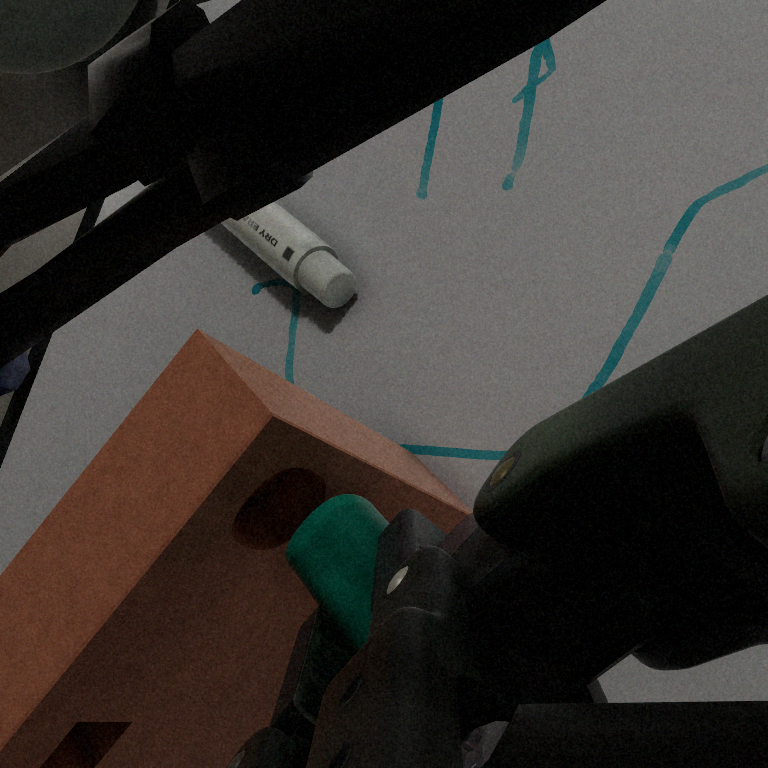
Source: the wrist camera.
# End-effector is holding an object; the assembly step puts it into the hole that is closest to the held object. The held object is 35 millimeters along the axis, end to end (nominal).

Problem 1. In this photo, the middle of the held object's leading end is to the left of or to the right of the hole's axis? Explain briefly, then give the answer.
Leading end at (330, 533), hole at (280, 509)
Gap along the axis ≈ 8.7 mm
Pushed straight in, it lands at (306, 503)
Its miss has a component of 23.7 px to the right
Scale that way ≈ 5.32 px/mm
Offset = 23.7 / 5.32 = 4.5 mm
Answer: Right
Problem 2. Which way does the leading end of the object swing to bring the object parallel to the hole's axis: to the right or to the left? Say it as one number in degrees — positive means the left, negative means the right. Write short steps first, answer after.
Leading end at (330, 533)
10 mm back along its center line: (360, 569)
If it were straight, that would be at (360, 569)
The difference has a component of 0.5 px to the left
At about 5.68 px/mm, that's 0.5 / 5.68 = 0.1 mm
Its tail end leans asin(0.1 / 10) = 1° that way, so its leading end points to the right
Answer: +1
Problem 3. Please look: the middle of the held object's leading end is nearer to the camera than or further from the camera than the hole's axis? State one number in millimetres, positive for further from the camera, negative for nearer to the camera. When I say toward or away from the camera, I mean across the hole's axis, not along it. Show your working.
Leading end at (330, 533), hole at (280, 509)
Gap along the axis ≈ 8.7 mm
Pushed straight in, it lands at (306, 503)
Its miss has a component of 11.7 px further from the camera
Scale that way ≈ 3.04 px/mm
Offset = 11.7 / 3.04 = 3.8 mm
Answer: +3.8
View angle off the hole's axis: 54°
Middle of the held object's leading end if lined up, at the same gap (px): (304, 540)
